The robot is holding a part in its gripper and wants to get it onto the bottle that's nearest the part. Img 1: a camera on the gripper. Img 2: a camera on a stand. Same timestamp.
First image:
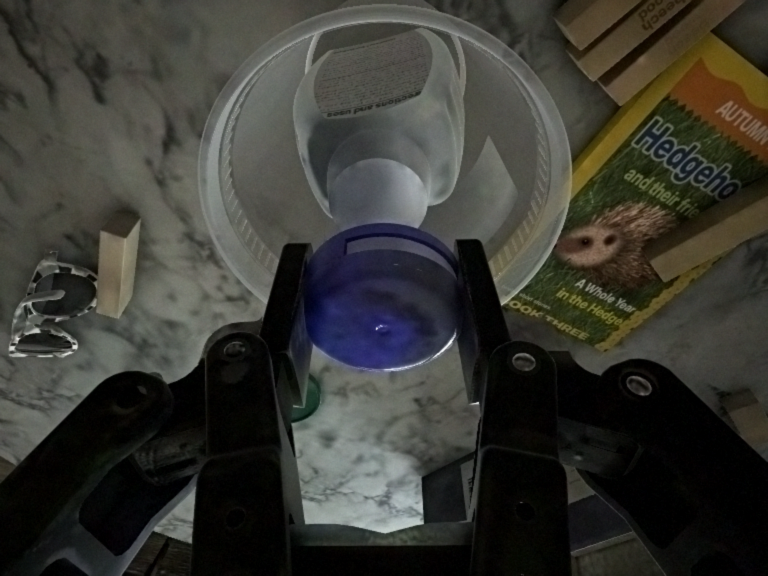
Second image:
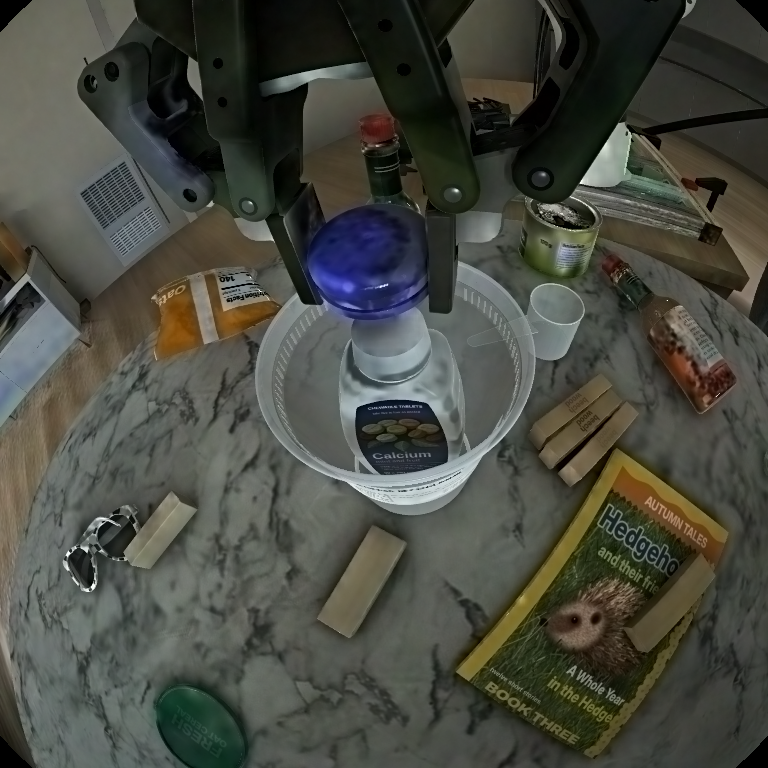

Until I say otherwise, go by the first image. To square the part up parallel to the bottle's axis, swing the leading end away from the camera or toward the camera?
Away
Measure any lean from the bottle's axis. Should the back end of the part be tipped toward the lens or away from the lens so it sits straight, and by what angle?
Toward the lens, 6°
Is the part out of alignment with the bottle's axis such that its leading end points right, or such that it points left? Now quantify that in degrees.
0°
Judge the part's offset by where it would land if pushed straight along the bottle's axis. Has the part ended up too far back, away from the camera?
Yes
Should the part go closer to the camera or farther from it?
Closer
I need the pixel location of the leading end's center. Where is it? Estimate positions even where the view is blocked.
x=383, y=283
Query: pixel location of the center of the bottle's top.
x=378, y=204
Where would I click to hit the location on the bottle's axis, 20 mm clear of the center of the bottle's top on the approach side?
x=377, y=241
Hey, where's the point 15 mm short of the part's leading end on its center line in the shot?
x=383, y=328
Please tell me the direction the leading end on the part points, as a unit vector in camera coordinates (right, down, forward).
[0.00, -0.71, 0.70]
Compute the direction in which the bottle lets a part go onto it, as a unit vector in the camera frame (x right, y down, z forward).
[0.01, -0.64, 0.77]
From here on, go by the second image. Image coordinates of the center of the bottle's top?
x=387, y=326
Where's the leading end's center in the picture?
x=377, y=271
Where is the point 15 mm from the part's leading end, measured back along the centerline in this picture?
x=368, y=237
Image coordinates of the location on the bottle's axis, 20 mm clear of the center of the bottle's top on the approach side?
x=380, y=290
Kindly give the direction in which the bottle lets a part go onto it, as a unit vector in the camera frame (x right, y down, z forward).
[0.14, 0.52, 0.84]
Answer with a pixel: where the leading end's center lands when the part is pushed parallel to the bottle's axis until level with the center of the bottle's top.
x=389, y=335
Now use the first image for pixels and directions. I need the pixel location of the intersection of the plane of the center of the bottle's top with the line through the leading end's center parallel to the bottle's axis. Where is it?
x=384, y=216
